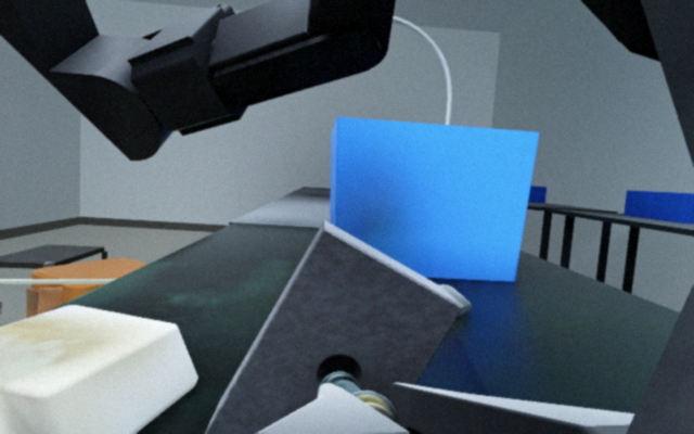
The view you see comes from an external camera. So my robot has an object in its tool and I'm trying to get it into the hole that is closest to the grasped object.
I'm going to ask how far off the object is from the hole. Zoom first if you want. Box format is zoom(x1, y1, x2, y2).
zoom(300, 324, 410, 434)
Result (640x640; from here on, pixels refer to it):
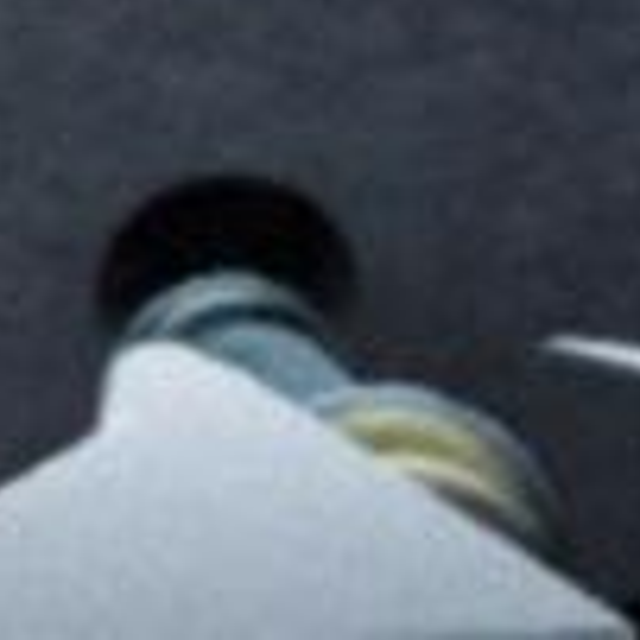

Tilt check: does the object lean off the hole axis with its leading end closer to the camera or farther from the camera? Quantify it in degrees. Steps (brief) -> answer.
Leading end at (223, 403)
10 mm back along its center line: (260, 464)
If it were straight, that would be at (229, 497)
The difference has a component of 27.3 px closer to the camera
At about 18.02 px/mm, that's 27.3 / 18.02 = 1.5 mm
Its back end leans asin(1.5 / 10) = 9° that way, so its leading end points farther from the camera
Answer: farther, 9 degrees

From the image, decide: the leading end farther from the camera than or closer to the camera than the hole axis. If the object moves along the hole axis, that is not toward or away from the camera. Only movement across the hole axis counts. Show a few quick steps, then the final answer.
Leading end at (223, 403), hole at (228, 307)
Gap along the axis ≈ 6.6 mm
Pushed straight in, it lands at (219, 347)
Its miss has a component of 39.5 px farther from the camera
Scale that way ≈ 16.17 px/mm
Offset = 39.5 / 16.17 = 2.4 mm
Answer: farther

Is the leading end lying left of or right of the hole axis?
left
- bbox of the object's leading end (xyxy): [98, 273, 345, 534]
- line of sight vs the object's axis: 21 degrees
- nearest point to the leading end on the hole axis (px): (232, 361)
